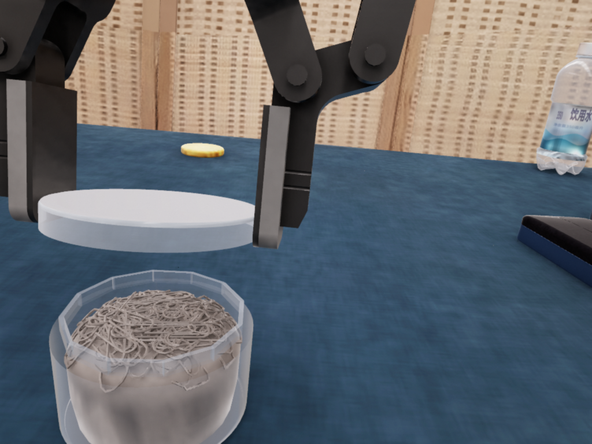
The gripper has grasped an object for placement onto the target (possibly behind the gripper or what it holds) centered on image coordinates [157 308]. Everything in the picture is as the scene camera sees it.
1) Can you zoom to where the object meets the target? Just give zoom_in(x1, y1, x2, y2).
zoom_in(0, 50, 330, 380)
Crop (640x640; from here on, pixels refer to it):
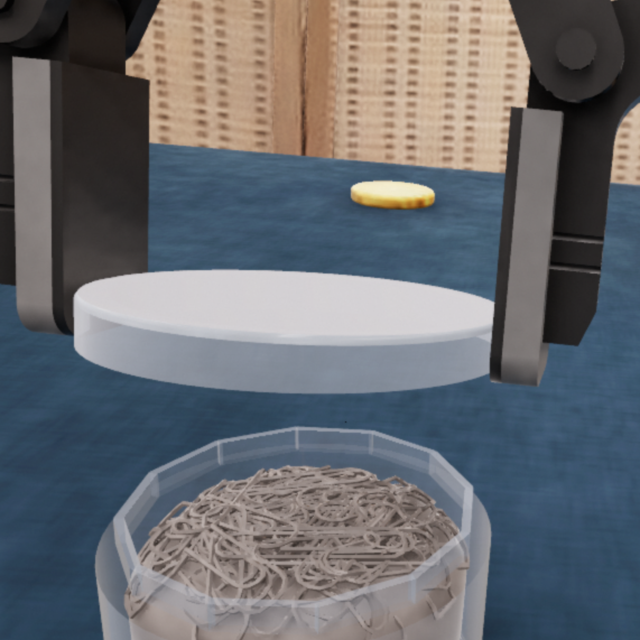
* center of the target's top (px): (305, 501)
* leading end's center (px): (304, 343)
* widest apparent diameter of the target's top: 359 px
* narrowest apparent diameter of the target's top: 179 px
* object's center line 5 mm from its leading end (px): (305, 310)
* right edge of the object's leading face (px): (500, 349)
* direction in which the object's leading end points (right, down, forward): [-0.09, 0.98, 0.17]
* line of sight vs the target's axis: 59°
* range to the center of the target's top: 14.6 cm
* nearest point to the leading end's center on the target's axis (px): (303, 349)
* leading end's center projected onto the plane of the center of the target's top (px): (305, 492)

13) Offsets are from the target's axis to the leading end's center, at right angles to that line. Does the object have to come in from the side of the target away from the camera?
Yes

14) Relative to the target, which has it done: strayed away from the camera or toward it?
away

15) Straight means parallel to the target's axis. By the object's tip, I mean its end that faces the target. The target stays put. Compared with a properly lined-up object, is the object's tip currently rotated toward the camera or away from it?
The tip is rotated 9° toward the camera.

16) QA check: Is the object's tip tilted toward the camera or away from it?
The tip is tilted 9° toward the camera.
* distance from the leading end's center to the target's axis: 3 mm
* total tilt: 10°
